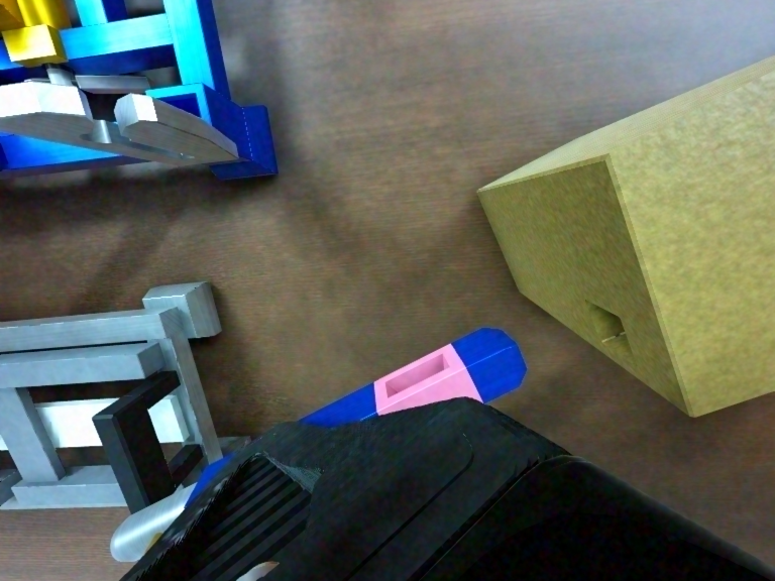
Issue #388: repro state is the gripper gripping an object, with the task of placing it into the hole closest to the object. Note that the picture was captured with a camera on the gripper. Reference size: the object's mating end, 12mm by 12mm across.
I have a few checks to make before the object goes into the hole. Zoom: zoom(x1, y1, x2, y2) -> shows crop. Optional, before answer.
zoom(390, 150, 730, 490)
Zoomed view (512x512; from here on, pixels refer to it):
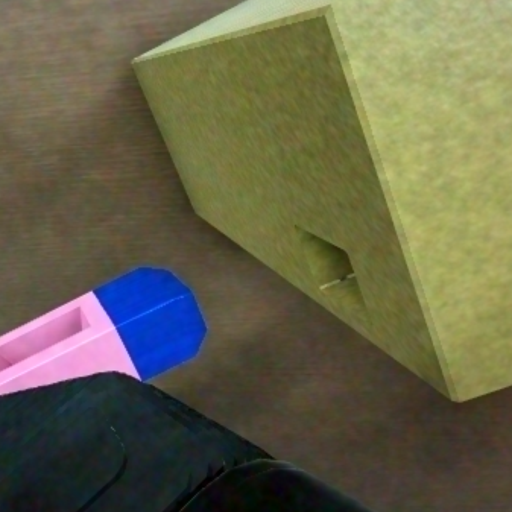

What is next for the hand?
Tilt the object's rear end 4° toward the top of the picture and 6° away from the viewer, pivoting on its leading end. Turn it 7° anticlockwise, as seen from its rear end. Move the object 5 mm toward the bottom of the picture and 5 mm away from the viewer. Then slide it straight in.
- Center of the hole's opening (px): (330, 272)
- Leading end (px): (188, 298)
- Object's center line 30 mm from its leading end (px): (28, 377)
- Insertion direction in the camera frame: [0.89, -0.43, -0.17]
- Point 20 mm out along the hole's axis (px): (213, 319)
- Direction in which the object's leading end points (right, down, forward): [0.89, -0.46, -0.05]

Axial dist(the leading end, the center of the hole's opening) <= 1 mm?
No
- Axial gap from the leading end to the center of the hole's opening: 23 mm
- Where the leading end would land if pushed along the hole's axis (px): (325, 242)
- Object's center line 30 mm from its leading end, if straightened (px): (27, 365)
